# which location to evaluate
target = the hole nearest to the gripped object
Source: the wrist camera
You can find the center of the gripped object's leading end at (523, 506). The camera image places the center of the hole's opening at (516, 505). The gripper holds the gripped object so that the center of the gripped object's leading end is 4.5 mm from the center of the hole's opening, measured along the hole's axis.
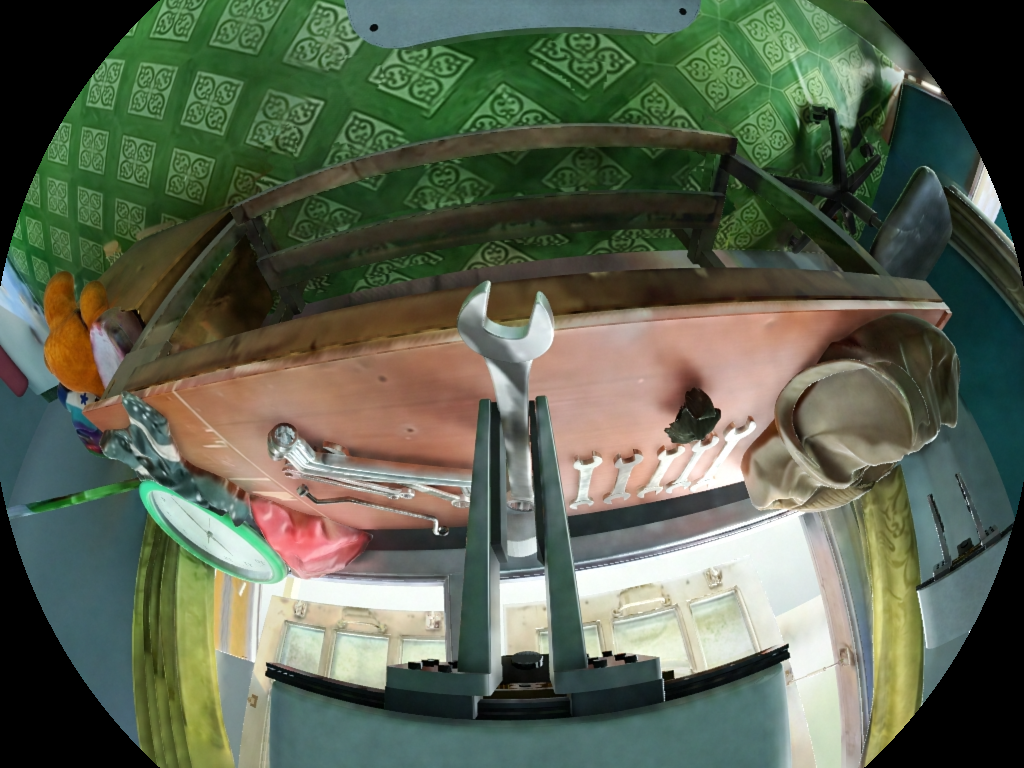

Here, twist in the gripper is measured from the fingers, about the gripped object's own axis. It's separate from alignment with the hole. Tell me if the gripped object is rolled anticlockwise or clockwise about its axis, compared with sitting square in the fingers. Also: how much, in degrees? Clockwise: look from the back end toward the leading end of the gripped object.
9° clockwise
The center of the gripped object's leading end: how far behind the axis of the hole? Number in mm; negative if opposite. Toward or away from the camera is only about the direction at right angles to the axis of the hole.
-2.6
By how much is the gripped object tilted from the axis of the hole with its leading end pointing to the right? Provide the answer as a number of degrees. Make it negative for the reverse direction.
0
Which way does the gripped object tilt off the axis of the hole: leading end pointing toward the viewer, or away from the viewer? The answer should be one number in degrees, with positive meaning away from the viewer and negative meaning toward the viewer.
-1
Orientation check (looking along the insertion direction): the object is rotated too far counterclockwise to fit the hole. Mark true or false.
False
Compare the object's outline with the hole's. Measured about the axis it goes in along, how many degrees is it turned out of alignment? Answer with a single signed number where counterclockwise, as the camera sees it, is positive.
-12 degrees
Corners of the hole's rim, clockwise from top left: (496, 499), (534, 495), (536, 511), (497, 515)
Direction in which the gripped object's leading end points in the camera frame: [0.06, 0.63, 0.77]
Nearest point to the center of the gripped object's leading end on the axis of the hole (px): (515, 503)
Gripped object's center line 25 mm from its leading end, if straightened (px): (522, 491)
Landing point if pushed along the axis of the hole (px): (523, 509)
